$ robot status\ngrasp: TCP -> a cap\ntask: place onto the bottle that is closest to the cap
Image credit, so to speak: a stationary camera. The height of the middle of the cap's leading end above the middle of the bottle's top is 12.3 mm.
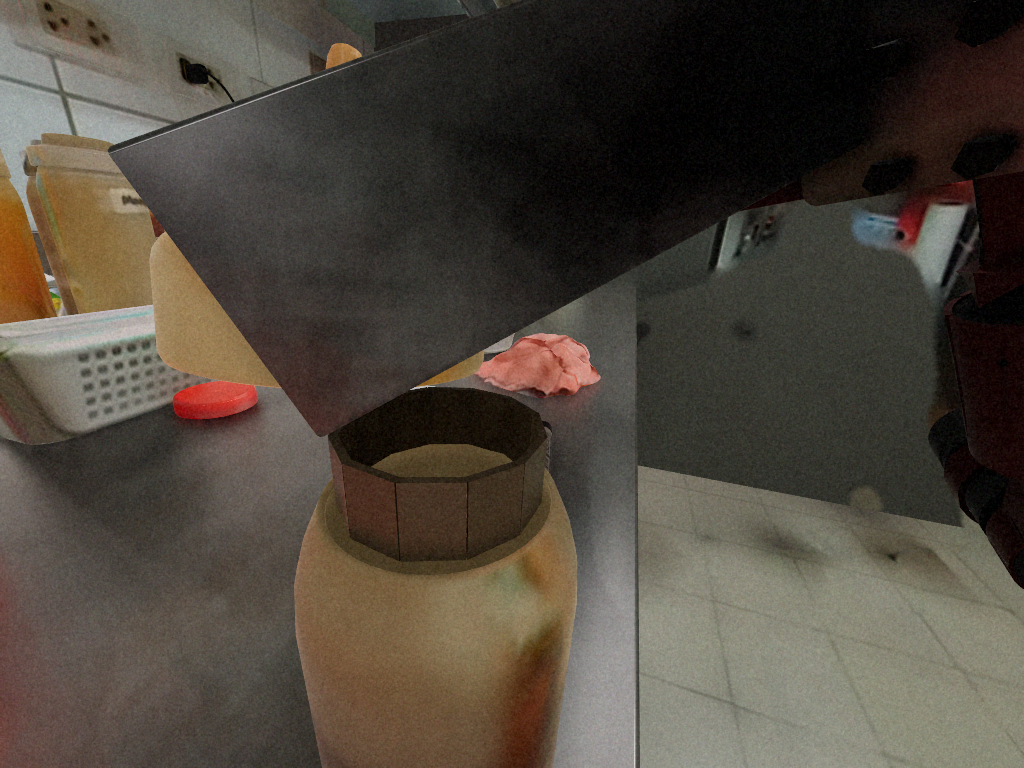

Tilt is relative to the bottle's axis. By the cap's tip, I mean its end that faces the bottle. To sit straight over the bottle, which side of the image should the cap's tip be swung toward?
Right

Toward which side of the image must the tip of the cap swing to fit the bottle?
Right

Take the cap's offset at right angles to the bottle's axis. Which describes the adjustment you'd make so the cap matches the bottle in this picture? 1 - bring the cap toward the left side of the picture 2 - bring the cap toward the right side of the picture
2

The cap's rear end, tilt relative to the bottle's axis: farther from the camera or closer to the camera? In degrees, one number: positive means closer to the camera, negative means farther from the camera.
-7.2

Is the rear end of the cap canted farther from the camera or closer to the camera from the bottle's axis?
Farther

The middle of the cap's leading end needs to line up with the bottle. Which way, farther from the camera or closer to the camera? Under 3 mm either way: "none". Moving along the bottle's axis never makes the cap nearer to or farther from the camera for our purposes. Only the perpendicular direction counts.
none
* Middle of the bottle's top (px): (442, 423)
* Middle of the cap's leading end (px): (344, 358)
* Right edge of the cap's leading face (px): (479, 364)
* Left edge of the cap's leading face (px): (176, 350)
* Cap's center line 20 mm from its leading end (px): (345, 219)
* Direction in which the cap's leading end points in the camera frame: [-0.10, 0.97, 0.21]
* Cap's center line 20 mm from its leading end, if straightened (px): (329, 216)
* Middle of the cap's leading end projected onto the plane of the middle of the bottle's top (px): (351, 430)
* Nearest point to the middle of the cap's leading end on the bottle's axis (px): (442, 355)
